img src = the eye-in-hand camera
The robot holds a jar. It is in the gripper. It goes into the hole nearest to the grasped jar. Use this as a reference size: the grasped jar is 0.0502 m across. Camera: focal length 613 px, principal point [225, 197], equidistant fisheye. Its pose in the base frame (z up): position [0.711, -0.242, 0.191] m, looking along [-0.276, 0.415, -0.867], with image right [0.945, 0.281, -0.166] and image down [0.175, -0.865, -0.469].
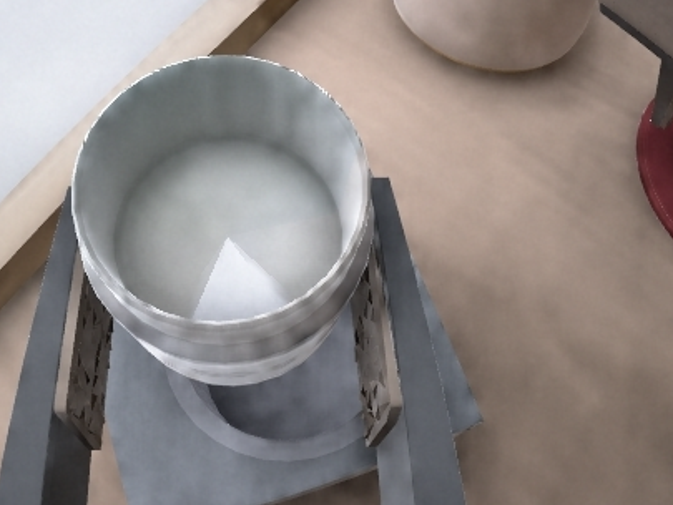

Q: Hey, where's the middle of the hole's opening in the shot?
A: [286, 333]

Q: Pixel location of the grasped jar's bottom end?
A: [232, 274]

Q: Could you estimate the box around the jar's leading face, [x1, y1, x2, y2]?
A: [122, 173, 344, 386]

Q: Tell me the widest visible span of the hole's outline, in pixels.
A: 215

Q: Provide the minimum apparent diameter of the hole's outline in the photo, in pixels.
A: 203

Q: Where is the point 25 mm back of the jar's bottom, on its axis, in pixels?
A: [227, 236]

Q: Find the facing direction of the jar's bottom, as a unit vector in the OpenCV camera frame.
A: [0.05, 0.40, 0.92]

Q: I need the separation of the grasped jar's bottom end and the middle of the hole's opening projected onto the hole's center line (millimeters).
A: 19

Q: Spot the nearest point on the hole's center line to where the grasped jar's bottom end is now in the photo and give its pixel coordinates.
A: [280, 310]

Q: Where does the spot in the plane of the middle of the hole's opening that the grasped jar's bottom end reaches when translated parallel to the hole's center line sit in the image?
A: [244, 300]

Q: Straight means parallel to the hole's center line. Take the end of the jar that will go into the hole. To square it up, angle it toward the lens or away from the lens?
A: Toward the lens

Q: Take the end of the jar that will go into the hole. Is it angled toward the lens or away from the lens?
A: Away from the lens

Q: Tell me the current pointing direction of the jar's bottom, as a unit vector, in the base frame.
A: [-0.13, 0.05, -0.99]

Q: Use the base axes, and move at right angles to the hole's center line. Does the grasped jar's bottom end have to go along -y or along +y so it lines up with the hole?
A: -y

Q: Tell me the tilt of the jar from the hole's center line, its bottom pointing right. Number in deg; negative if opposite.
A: -5

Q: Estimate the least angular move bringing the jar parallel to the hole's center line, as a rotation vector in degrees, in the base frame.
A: [-3, -8, 0]

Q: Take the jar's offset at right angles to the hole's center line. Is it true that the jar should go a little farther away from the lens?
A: No

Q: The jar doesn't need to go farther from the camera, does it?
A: No, it doesn't.

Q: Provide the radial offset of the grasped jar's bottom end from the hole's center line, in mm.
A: 14
